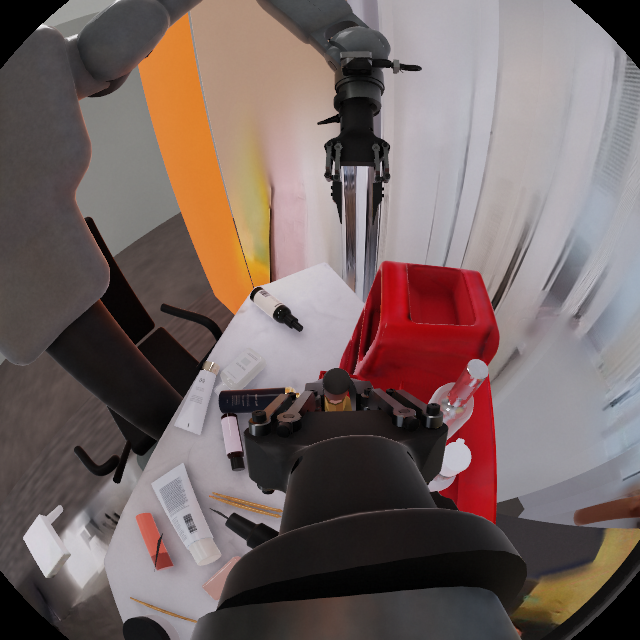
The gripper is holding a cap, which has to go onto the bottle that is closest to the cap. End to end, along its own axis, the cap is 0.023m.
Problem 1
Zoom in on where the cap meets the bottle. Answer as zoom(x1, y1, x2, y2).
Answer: zoom(290, 340, 390, 440)
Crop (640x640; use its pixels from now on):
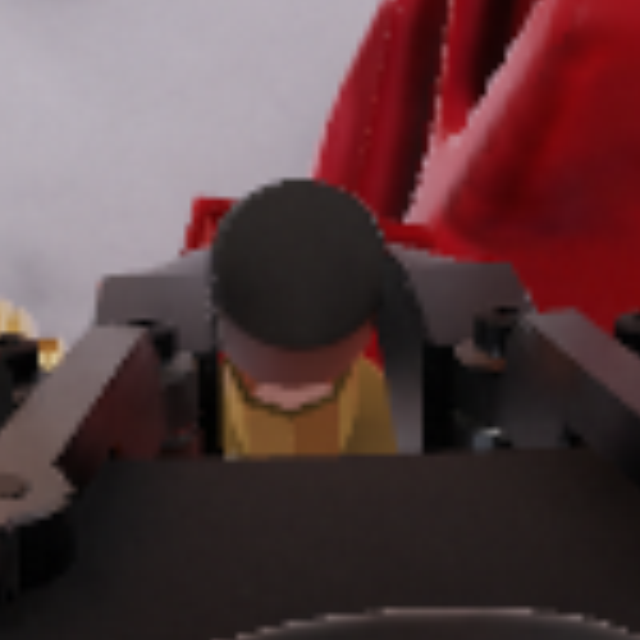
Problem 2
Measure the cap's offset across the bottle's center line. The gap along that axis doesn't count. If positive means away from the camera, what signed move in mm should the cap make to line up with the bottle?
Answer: -5.2 mm
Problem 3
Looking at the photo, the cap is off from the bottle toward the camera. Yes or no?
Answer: No
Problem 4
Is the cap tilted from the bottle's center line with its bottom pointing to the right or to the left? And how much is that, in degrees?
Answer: 3° left
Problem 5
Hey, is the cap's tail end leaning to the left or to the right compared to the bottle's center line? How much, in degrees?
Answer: 3° right
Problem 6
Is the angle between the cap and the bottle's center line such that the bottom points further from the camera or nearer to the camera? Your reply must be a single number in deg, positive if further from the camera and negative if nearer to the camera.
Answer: 13
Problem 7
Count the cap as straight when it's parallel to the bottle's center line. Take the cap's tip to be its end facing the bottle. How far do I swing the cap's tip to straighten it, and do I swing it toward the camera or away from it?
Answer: 13°, toward the camera
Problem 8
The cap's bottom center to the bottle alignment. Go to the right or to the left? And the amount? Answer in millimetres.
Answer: 0.9 mm left
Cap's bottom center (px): (292, 309)
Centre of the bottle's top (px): (289, 359)
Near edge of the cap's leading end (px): (297, 390)
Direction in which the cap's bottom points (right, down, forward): [0.02, 0.48, 0.88]
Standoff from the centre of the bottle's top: 4.5 mm
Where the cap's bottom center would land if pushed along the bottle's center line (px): (293, 324)
